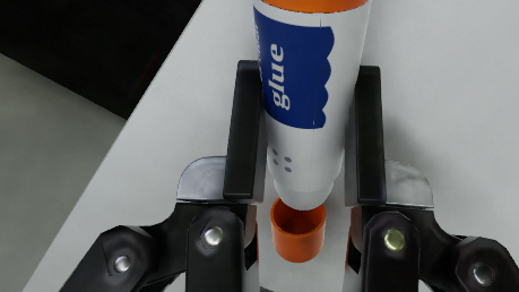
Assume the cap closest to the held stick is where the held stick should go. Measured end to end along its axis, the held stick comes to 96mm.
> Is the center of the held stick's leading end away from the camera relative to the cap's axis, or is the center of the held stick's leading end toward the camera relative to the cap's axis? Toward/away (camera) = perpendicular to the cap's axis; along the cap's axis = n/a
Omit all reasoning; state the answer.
Toward

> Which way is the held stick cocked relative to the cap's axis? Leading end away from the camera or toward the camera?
Away

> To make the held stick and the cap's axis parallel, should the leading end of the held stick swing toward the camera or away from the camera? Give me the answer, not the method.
Toward
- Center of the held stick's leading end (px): (303, 186)
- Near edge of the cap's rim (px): (298, 234)
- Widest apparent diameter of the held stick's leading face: 52 px
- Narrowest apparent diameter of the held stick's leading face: 44 px
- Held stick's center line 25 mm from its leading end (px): (305, 146)
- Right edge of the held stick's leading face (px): (329, 186)
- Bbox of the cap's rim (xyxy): [273, 191, 323, 234]
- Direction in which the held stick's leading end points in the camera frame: [-0.04, 0.72, 0.69]
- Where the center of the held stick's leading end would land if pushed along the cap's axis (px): (303, 227)
